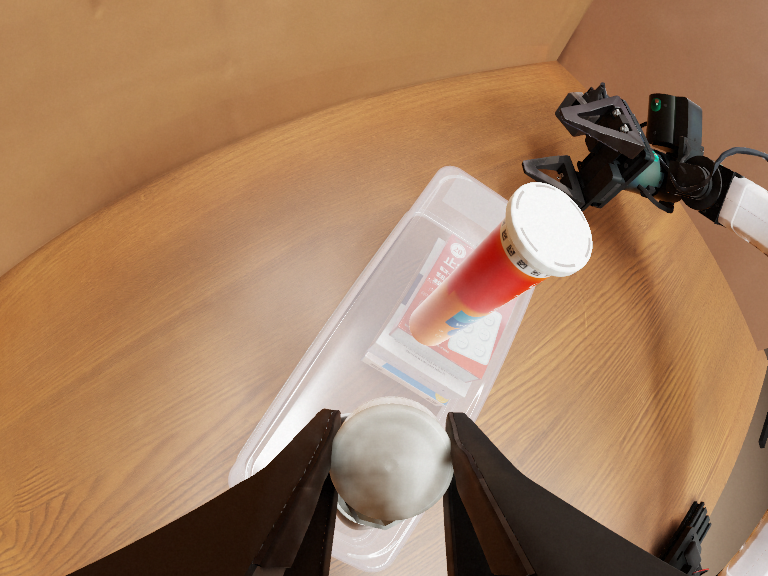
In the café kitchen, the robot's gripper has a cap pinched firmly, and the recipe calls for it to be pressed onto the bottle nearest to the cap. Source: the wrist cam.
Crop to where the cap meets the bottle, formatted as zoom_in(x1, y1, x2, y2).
zoom_in(290, 256, 610, 576)
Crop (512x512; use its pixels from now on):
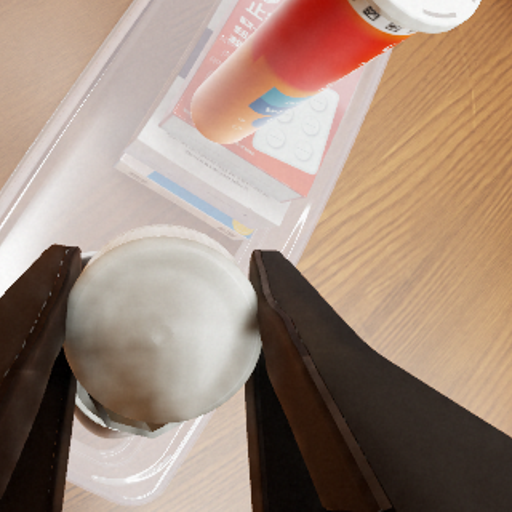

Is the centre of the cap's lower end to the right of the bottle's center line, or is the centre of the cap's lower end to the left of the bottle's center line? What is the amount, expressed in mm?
0 mm

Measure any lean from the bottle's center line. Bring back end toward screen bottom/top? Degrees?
Toward screen top, 8°

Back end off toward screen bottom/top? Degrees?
Toward screen bottom, 8°

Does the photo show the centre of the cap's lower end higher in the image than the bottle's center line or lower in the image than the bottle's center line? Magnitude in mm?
15 mm higher

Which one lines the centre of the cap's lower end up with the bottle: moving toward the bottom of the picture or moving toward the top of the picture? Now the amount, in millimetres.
15 mm down

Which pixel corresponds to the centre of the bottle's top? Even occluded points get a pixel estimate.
(148, 380)

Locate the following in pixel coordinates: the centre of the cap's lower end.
(162, 311)

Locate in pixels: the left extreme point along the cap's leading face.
(73, 307)

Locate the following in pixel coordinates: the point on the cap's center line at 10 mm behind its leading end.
(162, 325)

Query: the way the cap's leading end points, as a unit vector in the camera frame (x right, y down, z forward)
[0.02, 0.21, 0.98]

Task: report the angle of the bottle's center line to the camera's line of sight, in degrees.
17

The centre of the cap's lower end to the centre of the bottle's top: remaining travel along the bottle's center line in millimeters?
13 mm

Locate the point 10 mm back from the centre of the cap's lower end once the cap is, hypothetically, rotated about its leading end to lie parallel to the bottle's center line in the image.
(177, 316)

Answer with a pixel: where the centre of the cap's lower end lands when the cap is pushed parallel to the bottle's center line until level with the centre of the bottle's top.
(146, 305)

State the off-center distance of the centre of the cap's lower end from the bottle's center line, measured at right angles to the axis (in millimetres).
15
